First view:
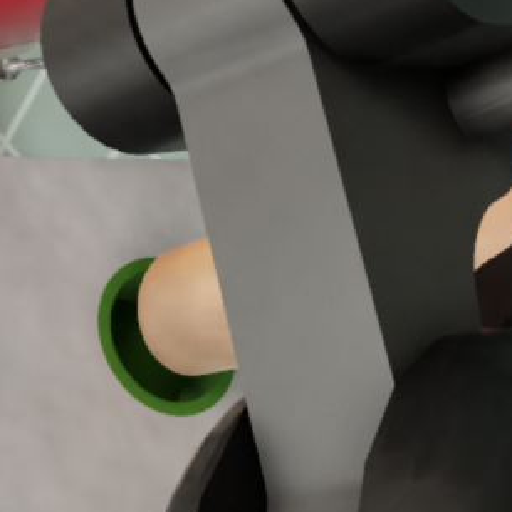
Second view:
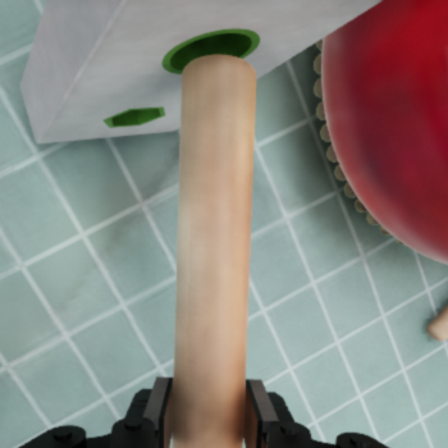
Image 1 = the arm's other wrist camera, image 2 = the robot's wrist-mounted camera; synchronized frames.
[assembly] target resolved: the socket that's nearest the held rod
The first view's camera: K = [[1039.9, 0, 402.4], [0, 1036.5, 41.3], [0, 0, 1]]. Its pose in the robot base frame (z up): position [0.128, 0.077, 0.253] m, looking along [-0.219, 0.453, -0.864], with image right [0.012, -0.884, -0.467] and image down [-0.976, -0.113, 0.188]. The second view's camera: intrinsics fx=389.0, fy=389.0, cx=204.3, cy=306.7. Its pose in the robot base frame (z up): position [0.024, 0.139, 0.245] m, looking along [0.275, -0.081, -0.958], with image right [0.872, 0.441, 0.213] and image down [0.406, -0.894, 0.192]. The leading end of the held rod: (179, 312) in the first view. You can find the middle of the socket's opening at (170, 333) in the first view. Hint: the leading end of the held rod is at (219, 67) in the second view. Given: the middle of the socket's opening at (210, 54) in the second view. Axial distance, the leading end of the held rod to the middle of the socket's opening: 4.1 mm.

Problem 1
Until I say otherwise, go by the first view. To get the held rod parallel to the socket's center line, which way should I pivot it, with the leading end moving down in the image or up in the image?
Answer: Down
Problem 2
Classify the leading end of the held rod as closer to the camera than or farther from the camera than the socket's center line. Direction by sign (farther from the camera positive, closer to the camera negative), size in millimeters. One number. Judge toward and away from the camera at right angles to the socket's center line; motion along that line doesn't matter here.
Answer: 1.1
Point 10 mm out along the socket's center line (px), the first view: (201, 313)
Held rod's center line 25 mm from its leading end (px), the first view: (273, 288)
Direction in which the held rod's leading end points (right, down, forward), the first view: [-0.80, 0.31, 0.51]
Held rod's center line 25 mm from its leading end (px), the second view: (216, 147)
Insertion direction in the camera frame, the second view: [-0.20, -0.95, -0.24]
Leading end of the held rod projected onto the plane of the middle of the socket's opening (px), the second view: (216, 54)
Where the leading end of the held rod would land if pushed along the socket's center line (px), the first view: (167, 320)
